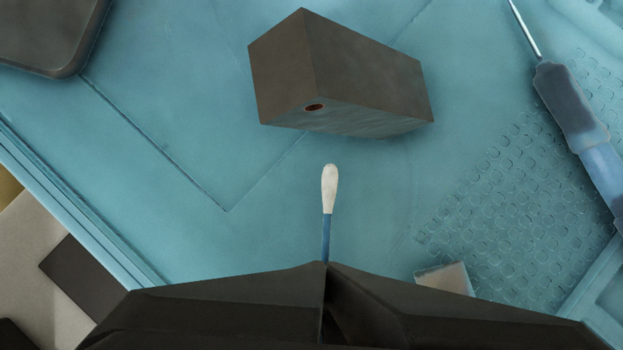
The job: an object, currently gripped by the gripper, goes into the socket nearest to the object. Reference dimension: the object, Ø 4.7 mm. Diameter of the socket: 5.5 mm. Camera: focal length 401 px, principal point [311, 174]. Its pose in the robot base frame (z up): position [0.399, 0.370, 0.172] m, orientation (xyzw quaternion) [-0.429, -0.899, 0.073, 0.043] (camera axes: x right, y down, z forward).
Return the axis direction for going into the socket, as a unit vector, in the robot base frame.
[-0.66, -0.76, 0.00]
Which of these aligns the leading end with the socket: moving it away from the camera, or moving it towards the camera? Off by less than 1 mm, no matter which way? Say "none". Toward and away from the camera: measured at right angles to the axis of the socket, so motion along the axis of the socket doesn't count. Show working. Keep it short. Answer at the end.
Leading end at [330, 163], socket at [314, 107]
Gap along the axis ≈ 16.7 mm
Pushed straight in, it lands at [320, 108]
Its miss has a component of 2.4 px away from the camera
Scale that way ≈ 1.1 px/mm
Offset = 2.4 / 1.1 = 2.2 mm
=> towards
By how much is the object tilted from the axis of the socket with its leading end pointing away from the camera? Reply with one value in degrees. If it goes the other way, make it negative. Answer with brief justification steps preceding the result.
If it were straight, the object would be seen about 80° from end-on
It's seen about 78° from end-on
Its rear end leans 80 - 78 = 2° towards the camera, so its leading end points away from the camera
=> +2
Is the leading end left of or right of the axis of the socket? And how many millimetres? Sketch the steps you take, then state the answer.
Leading end at [330, 163], socket at [314, 107]
Gap along the axis ≈ 16.7 mm
Pushed straight in, it lands at [320, 108]
Its miss has a component of 6.0 px right
Scale that way ≈ 3.44 px/mm
Offset = 6.0 / 3.44 = 1.7 mm
=> 1.7 mm right
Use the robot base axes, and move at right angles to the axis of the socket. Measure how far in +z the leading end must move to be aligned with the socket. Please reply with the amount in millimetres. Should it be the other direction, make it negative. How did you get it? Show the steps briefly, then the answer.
Move right ≈ -1.7 mm, along [-0.75, 0.65, 0.09]
Move away from the camera ≈ -2.1 mm, along [-0.07, 0.06, -1.00]
z: -1.7 × 0.09 + -2.1 × -1.0 = 1.9 mm
=> +1.9
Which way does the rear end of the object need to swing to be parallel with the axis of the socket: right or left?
right
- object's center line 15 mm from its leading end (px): [327, 215]
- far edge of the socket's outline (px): [314, 110]
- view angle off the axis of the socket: 71 degrees
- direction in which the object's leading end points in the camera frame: [0.07, -0.98, 0.17]
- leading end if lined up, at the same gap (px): [324, 163]
